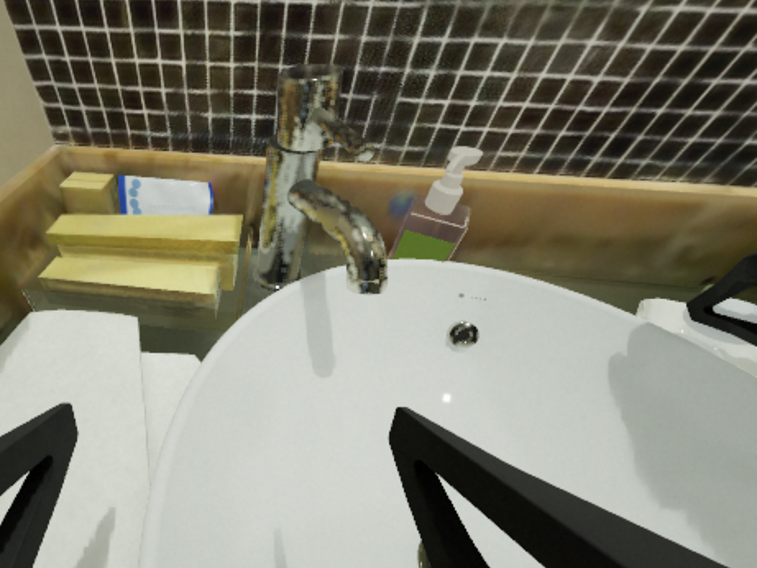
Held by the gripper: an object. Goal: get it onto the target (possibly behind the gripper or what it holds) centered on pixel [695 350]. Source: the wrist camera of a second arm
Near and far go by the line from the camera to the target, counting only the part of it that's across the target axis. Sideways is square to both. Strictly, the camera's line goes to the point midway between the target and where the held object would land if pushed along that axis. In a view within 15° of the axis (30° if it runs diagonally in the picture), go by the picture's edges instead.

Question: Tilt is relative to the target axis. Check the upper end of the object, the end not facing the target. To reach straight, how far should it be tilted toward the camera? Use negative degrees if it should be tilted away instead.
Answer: -12°

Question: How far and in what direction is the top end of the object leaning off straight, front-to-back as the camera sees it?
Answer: 12° toward the camera

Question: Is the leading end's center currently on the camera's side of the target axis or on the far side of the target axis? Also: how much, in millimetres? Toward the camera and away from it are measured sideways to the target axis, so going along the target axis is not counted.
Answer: Unclear from this view: somewhere between 13.0 mm to the camera's side and 3.0 mm to the camera's side. I'd look again from closer, or from another side.

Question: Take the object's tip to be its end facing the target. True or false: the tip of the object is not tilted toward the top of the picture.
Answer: True

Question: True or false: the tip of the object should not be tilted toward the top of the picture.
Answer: False

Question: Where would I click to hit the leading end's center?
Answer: (723, 325)

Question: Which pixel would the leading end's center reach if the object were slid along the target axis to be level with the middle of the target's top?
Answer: (685, 349)

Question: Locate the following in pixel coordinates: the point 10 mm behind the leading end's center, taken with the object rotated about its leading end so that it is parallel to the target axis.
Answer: (737, 317)
